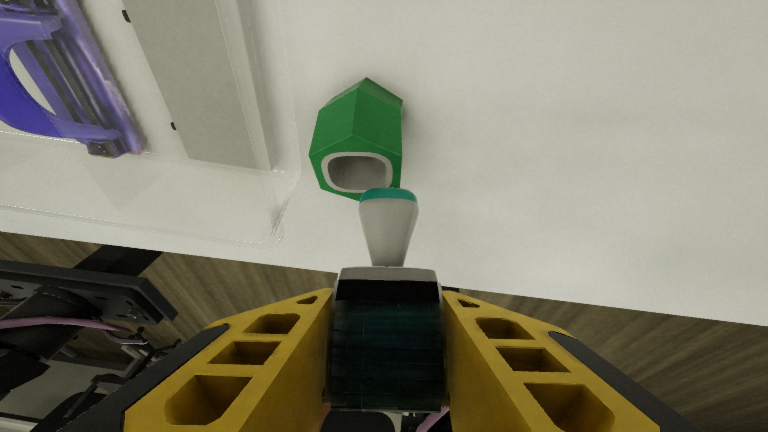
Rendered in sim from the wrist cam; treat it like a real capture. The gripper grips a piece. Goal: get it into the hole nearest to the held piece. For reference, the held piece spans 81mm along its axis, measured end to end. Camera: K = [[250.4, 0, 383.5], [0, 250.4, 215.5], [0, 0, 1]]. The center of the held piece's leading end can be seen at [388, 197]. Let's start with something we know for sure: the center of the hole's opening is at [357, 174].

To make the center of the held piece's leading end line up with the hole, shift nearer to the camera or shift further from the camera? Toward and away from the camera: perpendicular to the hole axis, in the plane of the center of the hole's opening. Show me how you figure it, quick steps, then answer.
Leading end at [388, 197], hole at [357, 174]
Gap along the axis ≈ 12.2 mm
Pushed straight in, it lands at [388, 177]
Its miss has a component of 1.6 px further from the camera
Scale that way ≈ 1.33 px/mm
Offset = 1.6 / 1.33 = 1.2 mm
So: Nearer

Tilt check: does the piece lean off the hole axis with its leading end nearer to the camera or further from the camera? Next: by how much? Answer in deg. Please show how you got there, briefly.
Leading end at [388, 197]
50 mm back along its center line: [387, 307]
If it were straight, that would be at [388, 307]
The difference has a component of 0.4 px nearer to the camera
At about 0.61 px/mm, that's 0.4 / 0.61 = 0.7 mm
Its tail end leans asin(0.7 / 50) = 1° that way, so its leading end points further from the camera
So: Further, 1°

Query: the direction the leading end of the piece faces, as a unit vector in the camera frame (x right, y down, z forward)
[0.02, -0.84, 0.53]

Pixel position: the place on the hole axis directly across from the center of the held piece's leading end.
[356, 194]
